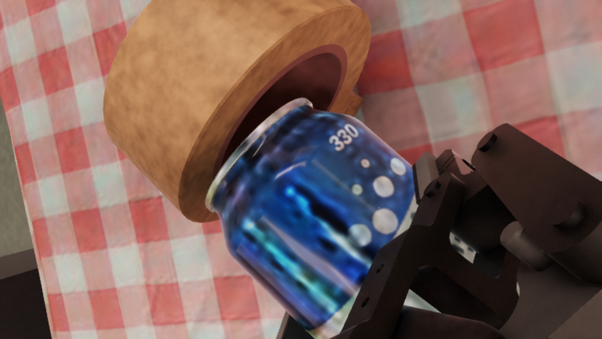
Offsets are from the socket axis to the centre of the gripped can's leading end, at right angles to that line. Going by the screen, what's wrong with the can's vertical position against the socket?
It's low
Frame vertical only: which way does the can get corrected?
Toward the top
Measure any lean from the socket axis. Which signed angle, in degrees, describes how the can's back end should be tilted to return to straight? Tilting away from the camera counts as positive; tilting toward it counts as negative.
-7°
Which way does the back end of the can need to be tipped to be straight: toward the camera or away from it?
The back end needs to be tipped toward the camera.
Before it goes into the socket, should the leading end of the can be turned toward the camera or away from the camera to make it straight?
away
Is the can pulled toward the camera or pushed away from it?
pulled
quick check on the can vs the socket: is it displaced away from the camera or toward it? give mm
toward the camera, 17.7 mm
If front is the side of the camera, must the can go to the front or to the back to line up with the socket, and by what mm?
To the back, 17.7 mm.
